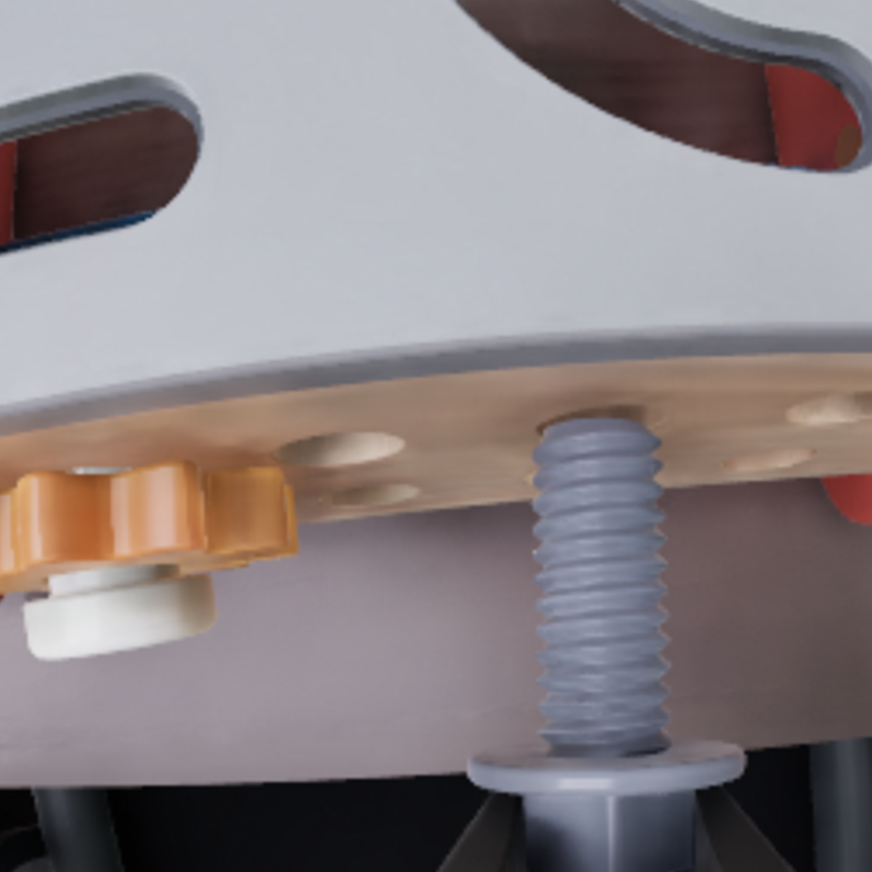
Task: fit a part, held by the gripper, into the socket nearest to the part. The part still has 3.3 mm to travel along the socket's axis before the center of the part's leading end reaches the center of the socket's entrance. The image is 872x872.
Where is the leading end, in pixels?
(600, 430)

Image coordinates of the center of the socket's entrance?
(601, 423)

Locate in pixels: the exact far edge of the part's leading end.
(601, 444)

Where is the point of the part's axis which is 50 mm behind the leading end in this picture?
(612, 845)

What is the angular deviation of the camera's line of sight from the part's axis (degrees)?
76 deg

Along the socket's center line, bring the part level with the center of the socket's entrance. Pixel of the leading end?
(596, 404)

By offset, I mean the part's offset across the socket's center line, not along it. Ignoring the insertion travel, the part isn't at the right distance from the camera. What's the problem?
It's too close to the camera.
